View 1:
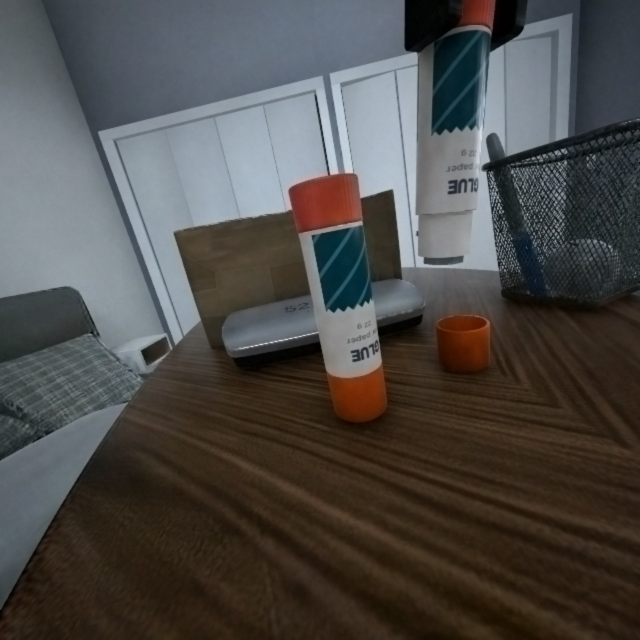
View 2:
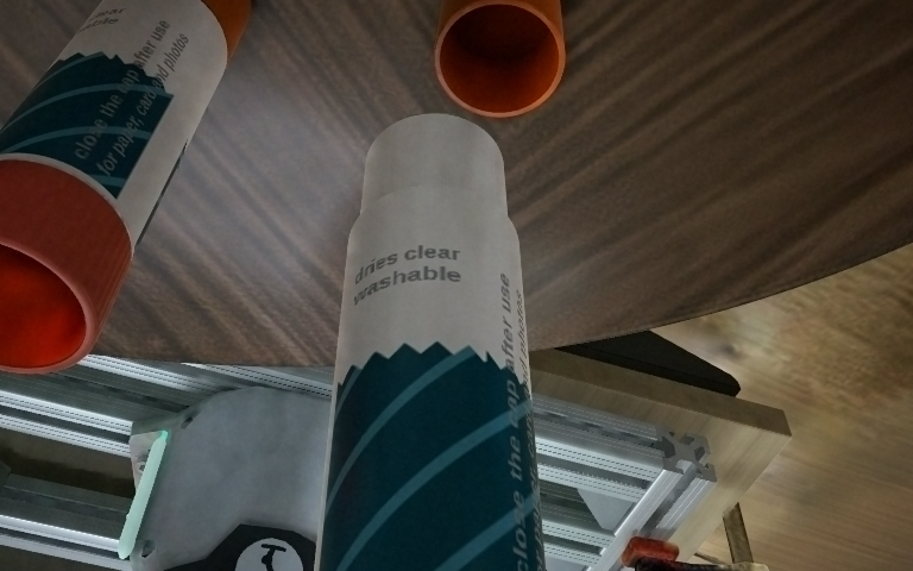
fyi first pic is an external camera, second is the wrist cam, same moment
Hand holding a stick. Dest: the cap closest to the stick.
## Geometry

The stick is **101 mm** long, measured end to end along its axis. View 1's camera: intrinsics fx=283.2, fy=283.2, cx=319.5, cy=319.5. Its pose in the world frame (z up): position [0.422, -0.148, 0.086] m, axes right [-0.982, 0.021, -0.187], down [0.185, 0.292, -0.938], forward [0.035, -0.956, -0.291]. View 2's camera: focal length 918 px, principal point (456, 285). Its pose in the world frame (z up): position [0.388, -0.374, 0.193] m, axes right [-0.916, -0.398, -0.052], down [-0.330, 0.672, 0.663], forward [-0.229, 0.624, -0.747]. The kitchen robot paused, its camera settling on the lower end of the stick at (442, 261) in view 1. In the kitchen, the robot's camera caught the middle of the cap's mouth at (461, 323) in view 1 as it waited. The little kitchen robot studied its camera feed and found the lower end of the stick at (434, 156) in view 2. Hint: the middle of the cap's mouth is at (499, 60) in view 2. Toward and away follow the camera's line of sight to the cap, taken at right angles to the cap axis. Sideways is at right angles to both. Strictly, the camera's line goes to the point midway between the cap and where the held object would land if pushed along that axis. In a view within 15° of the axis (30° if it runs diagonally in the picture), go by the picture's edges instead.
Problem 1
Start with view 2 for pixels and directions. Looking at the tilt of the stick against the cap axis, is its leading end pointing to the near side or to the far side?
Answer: Near side

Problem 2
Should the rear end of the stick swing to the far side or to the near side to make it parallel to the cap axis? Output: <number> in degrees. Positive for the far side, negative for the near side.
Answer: -4

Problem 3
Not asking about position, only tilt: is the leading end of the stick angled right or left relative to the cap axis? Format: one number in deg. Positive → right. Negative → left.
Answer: -4

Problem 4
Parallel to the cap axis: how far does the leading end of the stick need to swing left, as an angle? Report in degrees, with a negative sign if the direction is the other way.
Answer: -4

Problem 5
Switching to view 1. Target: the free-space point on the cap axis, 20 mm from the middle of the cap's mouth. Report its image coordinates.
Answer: (459, 287)

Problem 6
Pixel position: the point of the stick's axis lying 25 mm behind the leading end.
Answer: (445, 208)

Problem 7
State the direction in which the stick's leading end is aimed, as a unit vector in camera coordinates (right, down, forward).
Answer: [0.10, 0.94, 0.34]

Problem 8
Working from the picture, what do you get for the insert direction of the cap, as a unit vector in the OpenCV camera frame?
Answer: [0.19, 0.94, 0.29]

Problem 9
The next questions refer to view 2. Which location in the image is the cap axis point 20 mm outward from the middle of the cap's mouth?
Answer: (497, 112)

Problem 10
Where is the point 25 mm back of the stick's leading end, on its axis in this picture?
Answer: (433, 258)

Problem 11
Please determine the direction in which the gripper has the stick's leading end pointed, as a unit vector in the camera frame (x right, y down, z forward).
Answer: [-0.01, -0.72, 0.69]

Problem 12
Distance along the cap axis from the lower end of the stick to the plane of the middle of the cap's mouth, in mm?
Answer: 36 mm

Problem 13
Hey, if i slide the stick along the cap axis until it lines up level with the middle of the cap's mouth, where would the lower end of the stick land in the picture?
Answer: (447, 56)

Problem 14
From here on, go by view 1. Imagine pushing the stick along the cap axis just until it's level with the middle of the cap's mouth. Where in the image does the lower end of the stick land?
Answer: (446, 328)

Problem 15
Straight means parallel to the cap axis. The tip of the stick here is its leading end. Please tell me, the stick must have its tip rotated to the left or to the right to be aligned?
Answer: To the right.

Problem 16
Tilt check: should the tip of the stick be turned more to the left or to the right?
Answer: right
